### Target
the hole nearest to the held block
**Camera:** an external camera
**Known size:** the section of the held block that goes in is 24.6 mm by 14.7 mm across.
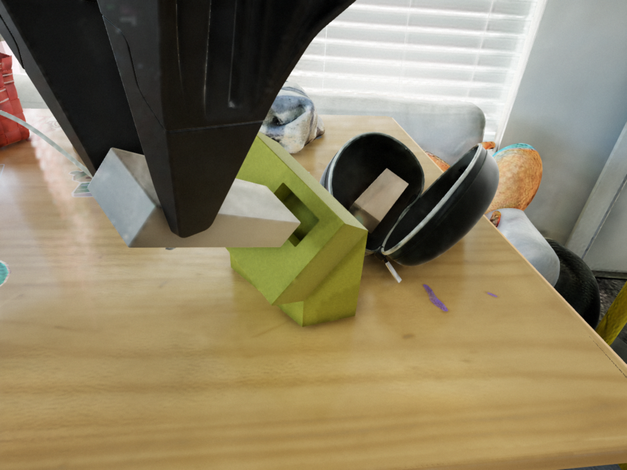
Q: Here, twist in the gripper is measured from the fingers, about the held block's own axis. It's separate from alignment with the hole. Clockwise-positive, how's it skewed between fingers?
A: +20°
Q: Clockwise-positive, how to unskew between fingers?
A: -20°
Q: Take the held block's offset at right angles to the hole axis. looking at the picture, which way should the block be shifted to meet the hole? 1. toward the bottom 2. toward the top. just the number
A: 2
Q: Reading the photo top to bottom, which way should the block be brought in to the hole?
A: Toward the top
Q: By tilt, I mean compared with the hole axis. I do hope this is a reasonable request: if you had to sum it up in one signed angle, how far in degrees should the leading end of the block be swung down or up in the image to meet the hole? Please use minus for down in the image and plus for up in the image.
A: -3°
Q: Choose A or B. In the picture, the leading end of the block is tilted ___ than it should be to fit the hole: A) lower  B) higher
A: B
